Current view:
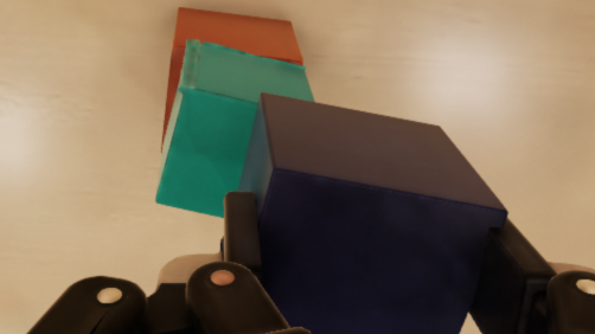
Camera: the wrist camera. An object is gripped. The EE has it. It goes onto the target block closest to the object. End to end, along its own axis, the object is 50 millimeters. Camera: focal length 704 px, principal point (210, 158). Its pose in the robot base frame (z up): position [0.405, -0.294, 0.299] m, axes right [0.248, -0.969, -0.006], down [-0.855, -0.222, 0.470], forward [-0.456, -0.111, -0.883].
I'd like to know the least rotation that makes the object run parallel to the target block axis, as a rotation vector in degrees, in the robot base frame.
[2, -4, 0]
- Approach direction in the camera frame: [0.01, -0.47, 0.88]
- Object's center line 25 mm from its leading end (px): (341, 234)
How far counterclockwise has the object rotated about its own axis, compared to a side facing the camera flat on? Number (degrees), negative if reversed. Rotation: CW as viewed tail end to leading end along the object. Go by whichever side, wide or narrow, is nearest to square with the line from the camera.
-30
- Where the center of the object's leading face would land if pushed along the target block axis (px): (313, 138)
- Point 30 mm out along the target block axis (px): (235, 211)
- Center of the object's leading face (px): (327, 189)
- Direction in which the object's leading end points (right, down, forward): [0.02, -0.40, 0.92]
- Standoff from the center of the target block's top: 0.0326 m
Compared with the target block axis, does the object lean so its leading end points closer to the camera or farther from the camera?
Farther
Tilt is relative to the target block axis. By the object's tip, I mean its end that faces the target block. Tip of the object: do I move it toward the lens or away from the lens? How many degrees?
Toward the lens, 5°
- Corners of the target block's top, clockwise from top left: (180, 84), (322, 118), (280, 232), (149, 203)
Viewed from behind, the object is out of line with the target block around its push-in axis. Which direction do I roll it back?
Clockwise
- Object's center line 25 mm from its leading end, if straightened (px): (341, 240)
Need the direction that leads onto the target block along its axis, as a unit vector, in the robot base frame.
[0.00, 0.00, -1.00]
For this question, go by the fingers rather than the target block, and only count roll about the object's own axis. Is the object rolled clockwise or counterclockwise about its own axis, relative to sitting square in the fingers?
Clockwise
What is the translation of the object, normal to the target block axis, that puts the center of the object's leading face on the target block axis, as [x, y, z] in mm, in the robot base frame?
[-14.9, 22.7, 0.0]
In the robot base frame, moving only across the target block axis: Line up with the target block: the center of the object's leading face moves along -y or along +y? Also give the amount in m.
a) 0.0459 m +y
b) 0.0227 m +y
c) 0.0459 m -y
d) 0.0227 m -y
b
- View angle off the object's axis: 27°
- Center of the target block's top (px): (233, 162)
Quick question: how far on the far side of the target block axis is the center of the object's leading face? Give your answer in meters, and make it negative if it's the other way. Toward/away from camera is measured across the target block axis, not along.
-0.0041
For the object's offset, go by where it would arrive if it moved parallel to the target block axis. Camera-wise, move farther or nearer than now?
Farther
